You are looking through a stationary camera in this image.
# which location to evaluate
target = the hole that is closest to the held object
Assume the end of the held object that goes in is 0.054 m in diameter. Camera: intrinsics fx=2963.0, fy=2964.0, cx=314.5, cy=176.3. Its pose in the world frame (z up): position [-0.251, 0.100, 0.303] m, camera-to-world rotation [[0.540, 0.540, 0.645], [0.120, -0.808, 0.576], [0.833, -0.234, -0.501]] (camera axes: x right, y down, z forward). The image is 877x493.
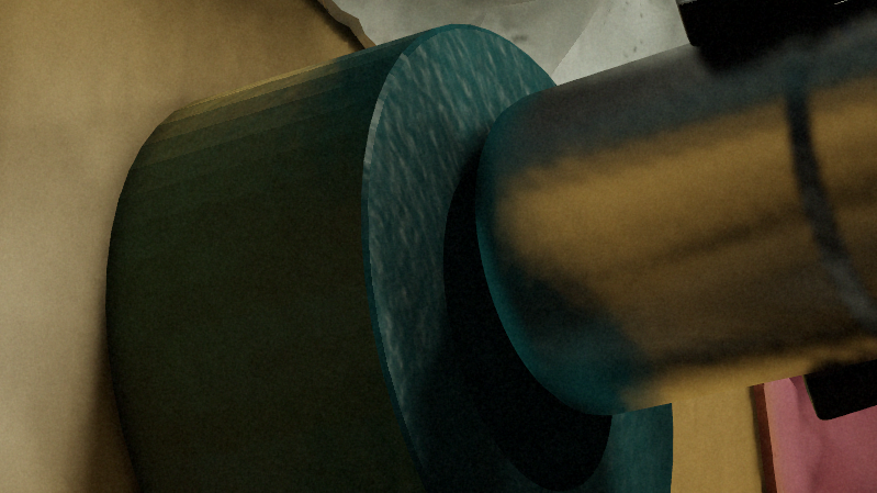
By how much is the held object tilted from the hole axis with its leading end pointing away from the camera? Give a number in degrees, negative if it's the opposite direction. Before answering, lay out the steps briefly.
Leading end at (545, 261)
50 mm back along its center line: (830, 185)
If it were straight, that would be at (830, 189)
The difference has a component of 0.8 px away from the camera
At about 2.33 px/mm, that's 0.8 / 2.33 = 0.3 mm
Its back end leans asin(0.3 / 50) = 0° that way
Answer: 0
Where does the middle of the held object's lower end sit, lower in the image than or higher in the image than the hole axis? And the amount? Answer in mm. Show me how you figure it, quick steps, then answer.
Leading end at (545, 261), hole at (532, 322)
Gap along the axis ≈ 2.3 mm
Pushed straight in, it lands at (533, 264)
Its miss has a component of 56.2 px up in the image
Scale that way ≈ 6.22 px/mm
Offset = 56.2 / 6.22 = 9.0 mm
Answer: 9.0 mm higher
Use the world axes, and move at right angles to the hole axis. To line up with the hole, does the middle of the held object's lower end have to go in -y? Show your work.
Move down in the image ≈ 9.0 mm, along [0.62, -0.79, 0.00]
Move away from the camera ≈ -5.6 mm, along [0.79, 0.62, 0.00]
y: 9.0 × -0.79 + -5.6 × 0.62 = -10.6 mm
Answer: yes
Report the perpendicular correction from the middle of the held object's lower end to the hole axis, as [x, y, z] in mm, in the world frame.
[1.1, -10.6, 0.0]
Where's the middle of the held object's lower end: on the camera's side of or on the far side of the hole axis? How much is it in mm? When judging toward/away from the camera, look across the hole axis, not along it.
5.6 mm to the far side
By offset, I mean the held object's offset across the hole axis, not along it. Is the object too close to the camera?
No.
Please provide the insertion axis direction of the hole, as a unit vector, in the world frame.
[0.00, 0.00, -1.00]
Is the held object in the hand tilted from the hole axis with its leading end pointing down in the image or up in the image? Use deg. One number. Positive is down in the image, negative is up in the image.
+1
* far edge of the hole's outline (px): (603, 303)
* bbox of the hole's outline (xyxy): [443, 157, 613, 491]
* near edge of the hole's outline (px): (453, 343)
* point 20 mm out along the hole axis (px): (642, 296)
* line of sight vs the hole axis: 63 degrees
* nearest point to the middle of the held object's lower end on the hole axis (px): (544, 319)
